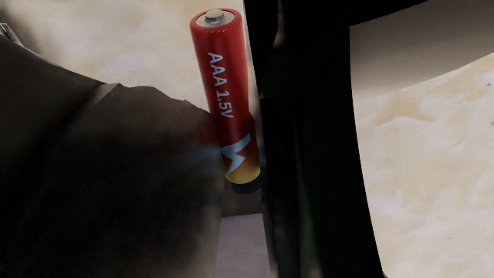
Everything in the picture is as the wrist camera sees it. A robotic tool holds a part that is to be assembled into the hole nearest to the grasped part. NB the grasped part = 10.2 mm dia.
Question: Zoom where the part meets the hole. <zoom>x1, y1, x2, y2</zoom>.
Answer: <zoom>160, 40, 340, 220</zoom>
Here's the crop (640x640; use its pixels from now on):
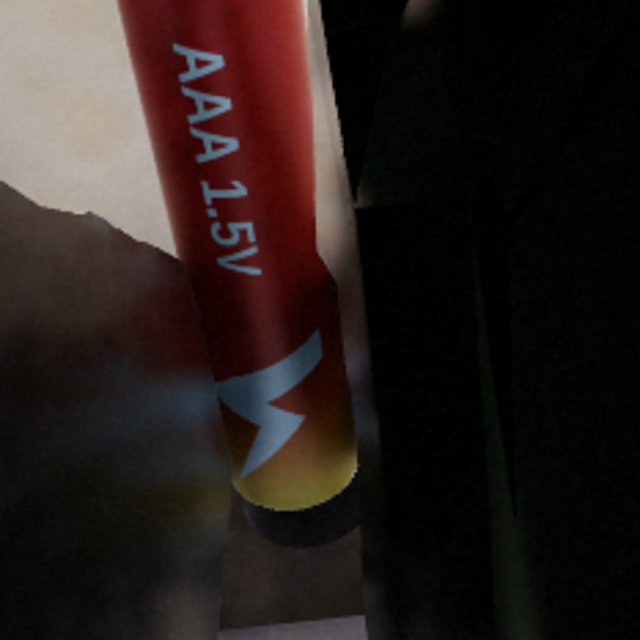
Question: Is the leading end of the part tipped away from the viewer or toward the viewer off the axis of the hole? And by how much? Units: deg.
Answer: toward, 2 degrees
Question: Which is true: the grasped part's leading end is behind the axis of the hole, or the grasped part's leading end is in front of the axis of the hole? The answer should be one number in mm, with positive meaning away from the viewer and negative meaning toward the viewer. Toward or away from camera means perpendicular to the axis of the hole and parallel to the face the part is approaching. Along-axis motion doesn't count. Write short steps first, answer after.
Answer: Leading end at (294, 464), hole at (311, 487)
Gap along the axis ≈ 5.7 mm
Pushed straight in, it lands at (311, 505)
Its miss has a component of 16.7 px toward the viewer
Scale that way ≈ 9.91 px/mm
Offset = 16.7 / 9.91 = 1.7 mm
So: -1.7
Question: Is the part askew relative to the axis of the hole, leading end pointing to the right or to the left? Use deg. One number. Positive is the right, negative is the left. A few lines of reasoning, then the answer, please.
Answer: Leading end at (294, 464)
30 mm back along its center line: (235, 133)
If it were straight, that would be at (170, 165)
The difference has a component of 72.6 px to the right
At about 16.81 px/mm, that's 72.6 / 16.81 = 4.3 mm
Its rear end leans asin(4.3 / 30) = 8° that way, so its leading end points to the left
So: -8
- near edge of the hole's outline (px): (333, 541)
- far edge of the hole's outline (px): (290, 438)
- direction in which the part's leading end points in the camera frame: [0.11, 0.72, 0.68]
